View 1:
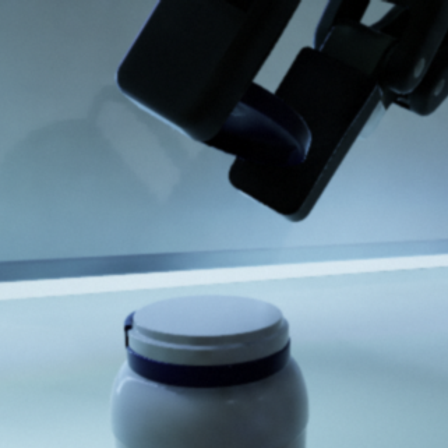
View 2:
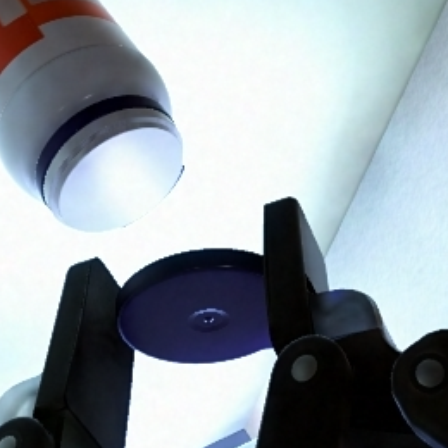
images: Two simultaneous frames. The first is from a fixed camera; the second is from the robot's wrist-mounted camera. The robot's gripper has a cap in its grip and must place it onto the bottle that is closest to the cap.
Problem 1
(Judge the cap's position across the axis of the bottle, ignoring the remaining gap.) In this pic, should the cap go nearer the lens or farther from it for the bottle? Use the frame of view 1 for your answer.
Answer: Farther
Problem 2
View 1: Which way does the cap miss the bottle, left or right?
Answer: right
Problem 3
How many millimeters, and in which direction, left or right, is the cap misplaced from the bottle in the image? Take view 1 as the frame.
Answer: 2.1 mm, right
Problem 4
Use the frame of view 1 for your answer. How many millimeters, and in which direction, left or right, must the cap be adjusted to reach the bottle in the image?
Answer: 2.1 mm, left
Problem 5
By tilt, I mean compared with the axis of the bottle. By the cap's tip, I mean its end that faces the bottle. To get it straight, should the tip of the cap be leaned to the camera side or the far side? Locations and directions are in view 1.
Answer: Lean it 17° to the far side.
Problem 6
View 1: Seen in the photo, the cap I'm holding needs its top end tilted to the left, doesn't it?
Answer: Yes
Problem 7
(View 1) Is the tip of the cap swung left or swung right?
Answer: It's swung left.
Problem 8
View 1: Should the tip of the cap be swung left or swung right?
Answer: It should be swung right.
